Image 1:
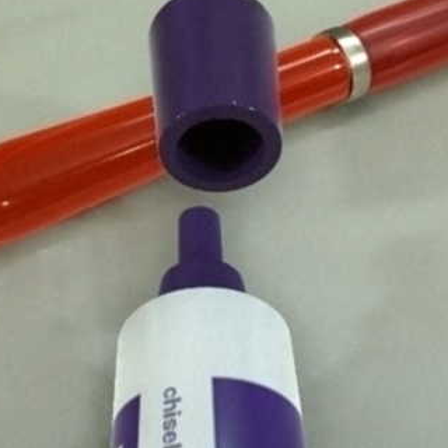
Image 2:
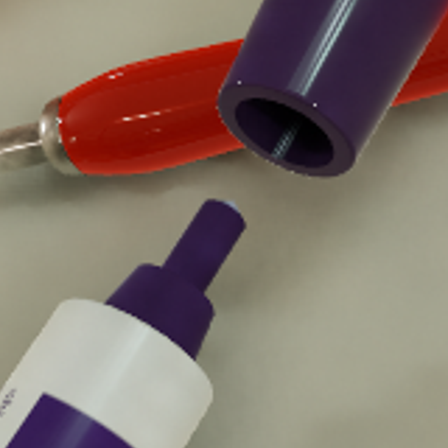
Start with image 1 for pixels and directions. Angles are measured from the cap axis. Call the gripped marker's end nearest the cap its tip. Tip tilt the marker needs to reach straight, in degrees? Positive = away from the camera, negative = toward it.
-5.7°

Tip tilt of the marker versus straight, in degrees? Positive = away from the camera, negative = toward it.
+5.7°

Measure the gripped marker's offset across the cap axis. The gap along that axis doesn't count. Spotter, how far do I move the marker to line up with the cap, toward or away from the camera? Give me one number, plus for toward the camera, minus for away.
+2 mm

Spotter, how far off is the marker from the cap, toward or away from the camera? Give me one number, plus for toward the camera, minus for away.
-2 mm

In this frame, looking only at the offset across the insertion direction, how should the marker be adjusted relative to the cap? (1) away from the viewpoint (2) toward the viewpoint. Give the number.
2

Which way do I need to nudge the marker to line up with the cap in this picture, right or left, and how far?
Right, 3 mm
